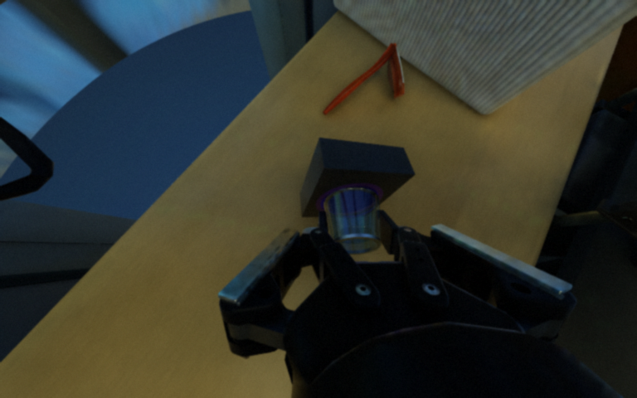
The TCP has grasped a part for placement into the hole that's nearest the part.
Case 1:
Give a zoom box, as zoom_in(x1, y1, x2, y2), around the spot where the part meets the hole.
zoom_in(280, 150, 420, 290)
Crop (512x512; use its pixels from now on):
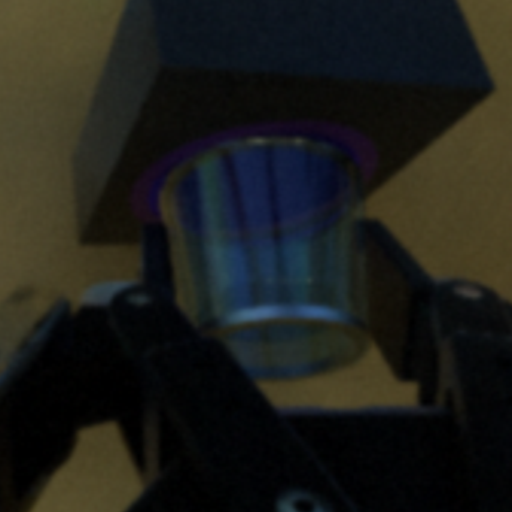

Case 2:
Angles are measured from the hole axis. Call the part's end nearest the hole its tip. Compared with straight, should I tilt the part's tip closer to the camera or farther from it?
Closer to the camera.

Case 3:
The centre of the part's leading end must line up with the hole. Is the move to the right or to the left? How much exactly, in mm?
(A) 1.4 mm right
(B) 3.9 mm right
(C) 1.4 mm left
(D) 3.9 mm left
C

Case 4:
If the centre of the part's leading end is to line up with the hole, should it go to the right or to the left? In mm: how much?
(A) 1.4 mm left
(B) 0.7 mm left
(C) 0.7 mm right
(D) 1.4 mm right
A

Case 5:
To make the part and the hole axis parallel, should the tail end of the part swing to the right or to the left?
Right

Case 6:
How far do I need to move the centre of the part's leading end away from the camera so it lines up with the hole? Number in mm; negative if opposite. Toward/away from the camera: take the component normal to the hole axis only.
9.1

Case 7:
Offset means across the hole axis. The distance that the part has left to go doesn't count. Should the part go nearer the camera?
No

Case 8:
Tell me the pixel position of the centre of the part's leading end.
(259, 195)

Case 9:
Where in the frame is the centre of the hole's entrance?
(252, 187)

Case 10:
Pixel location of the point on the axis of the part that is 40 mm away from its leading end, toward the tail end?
(277, 353)

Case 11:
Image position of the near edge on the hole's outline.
(240, 137)

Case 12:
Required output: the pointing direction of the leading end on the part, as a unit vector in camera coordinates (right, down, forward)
[0.00, -0.82, 0.57]

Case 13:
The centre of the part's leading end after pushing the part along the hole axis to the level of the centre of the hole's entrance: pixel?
(254, 171)
